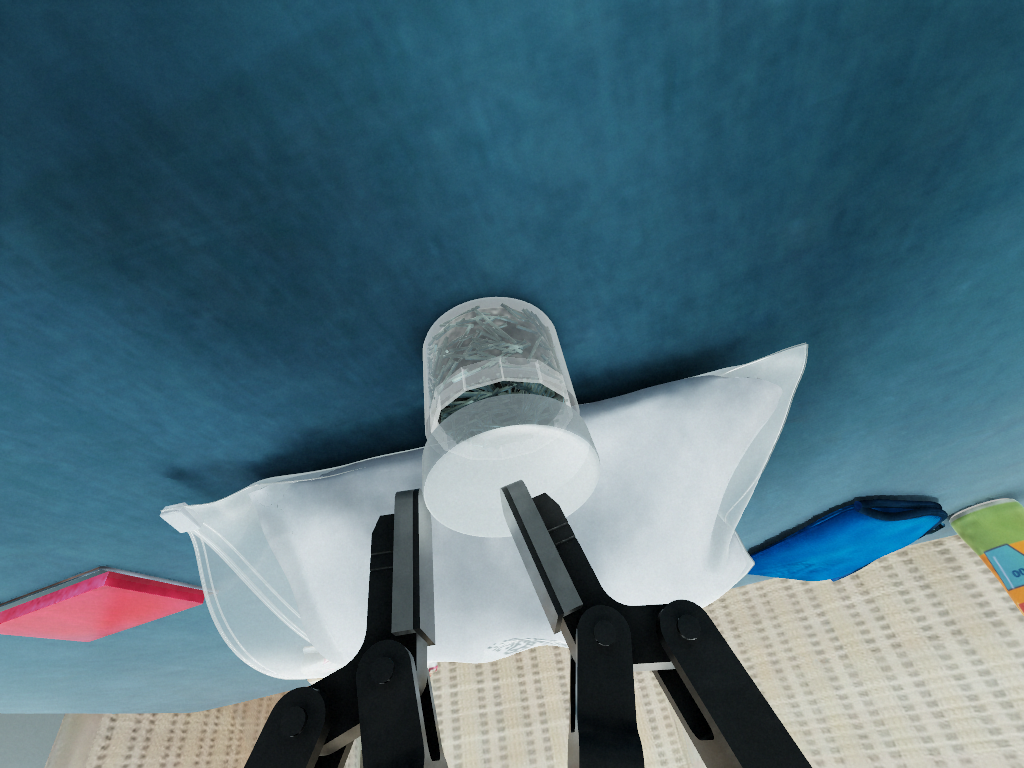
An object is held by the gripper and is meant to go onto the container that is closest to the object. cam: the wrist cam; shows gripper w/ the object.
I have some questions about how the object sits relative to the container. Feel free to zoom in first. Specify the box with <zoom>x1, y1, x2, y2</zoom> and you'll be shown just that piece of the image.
<zoom>400, 290, 690, 580</zoom>
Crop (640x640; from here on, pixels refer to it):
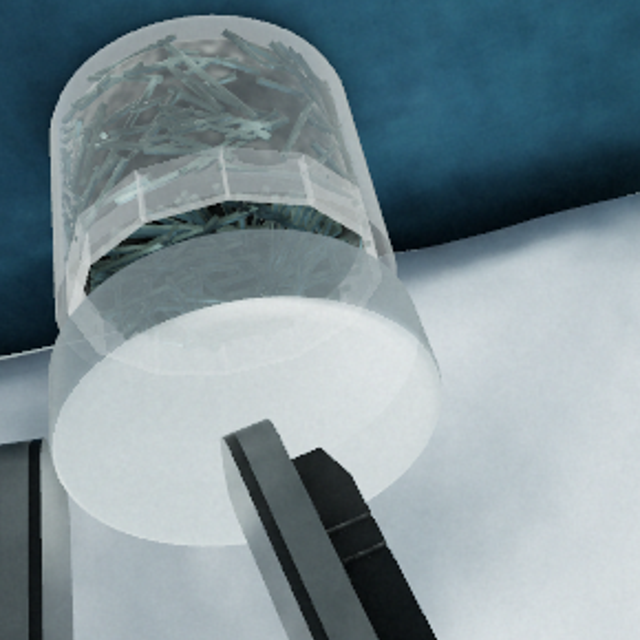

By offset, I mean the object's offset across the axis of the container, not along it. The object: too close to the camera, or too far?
Too far

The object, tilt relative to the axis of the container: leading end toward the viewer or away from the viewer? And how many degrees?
10° away

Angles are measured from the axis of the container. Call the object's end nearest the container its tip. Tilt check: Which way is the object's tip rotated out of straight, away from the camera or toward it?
The tip is rotated 10° away from the camera.

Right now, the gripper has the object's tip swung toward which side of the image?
Left

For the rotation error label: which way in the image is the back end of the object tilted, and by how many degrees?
Right, 2°

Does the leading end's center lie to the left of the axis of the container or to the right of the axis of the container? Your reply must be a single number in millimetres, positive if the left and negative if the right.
0

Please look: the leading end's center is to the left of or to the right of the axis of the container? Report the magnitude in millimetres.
0 mm

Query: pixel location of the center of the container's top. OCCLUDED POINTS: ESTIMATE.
(227, 295)

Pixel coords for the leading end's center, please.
(238, 369)

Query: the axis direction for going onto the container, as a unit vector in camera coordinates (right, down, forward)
[-0.15, -0.77, 0.62]

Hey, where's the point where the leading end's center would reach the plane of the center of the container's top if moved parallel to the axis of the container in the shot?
(227, 302)

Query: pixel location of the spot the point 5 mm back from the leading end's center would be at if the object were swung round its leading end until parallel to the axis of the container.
(243, 400)

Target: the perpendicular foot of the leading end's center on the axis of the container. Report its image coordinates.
(238, 362)
